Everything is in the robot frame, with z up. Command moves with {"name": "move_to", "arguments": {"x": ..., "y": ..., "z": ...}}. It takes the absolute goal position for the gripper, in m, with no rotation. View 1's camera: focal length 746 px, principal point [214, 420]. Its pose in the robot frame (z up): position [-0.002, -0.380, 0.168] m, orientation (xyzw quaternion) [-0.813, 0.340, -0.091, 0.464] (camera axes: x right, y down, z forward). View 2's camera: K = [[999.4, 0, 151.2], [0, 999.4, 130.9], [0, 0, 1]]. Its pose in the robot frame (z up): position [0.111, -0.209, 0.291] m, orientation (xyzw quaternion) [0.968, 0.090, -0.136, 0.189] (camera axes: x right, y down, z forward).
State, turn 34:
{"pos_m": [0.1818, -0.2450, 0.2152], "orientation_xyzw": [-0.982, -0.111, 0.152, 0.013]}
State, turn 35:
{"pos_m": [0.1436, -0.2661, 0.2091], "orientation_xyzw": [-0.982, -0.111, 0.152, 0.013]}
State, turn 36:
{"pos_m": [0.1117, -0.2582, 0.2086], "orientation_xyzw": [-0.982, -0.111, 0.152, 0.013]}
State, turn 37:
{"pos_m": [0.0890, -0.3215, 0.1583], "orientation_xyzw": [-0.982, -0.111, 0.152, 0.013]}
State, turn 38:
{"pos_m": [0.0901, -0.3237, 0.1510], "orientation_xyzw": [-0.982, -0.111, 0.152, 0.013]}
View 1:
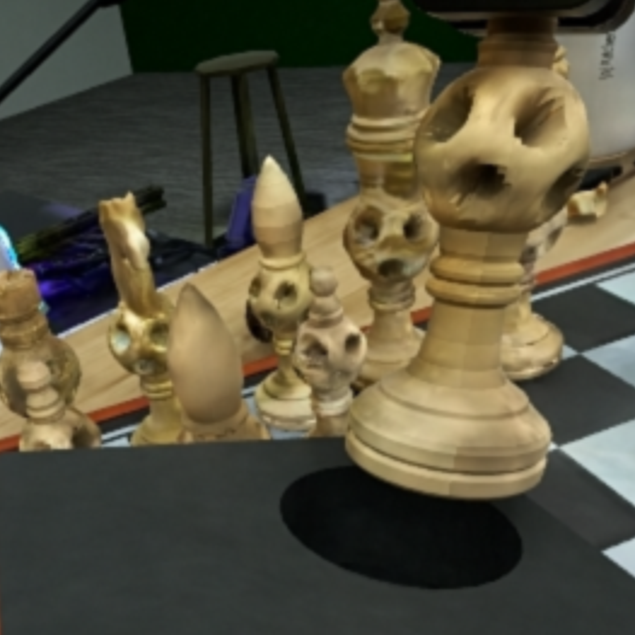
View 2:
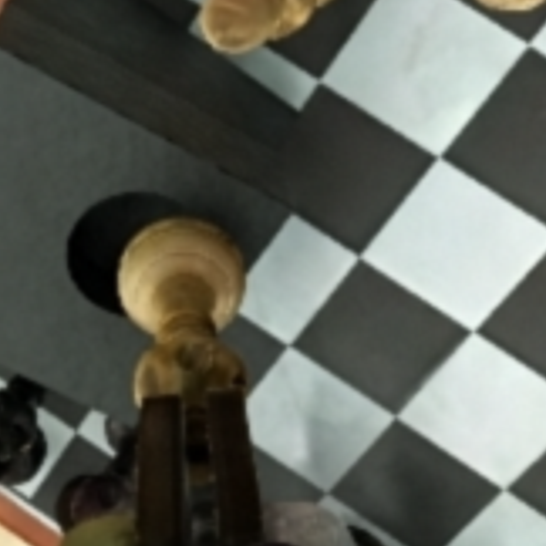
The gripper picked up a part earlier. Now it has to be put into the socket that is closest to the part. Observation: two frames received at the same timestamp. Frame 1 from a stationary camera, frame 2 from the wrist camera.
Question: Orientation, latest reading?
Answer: [-0.982, -0.111, 0.152, 0.013]
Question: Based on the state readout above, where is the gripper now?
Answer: [0.0901, -0.3237, 0.1510]
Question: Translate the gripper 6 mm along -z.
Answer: {"name": "move_to", "arguments": {"x": 0.0901, "y": -0.3237, "z": 0.1450}}
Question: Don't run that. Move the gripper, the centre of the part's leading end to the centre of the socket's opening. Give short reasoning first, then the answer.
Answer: Now at [0.0901, -0.3237, 0.1510]
Move by [-0.0113, -0.0010, -0.0032]
x: 0.0901 - 0.0113 = 0.0788
y: -0.3237 - 0.0010 = -0.3247
z: 0.1510 - 0.0032 = 0.1478
Answer: {"name": "move_to", "arguments": {"x": 0.0788, "y": -0.3247, "z": 0.1478}}
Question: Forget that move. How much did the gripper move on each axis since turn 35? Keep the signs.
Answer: [-0.0535, -0.0576, -0.0581]
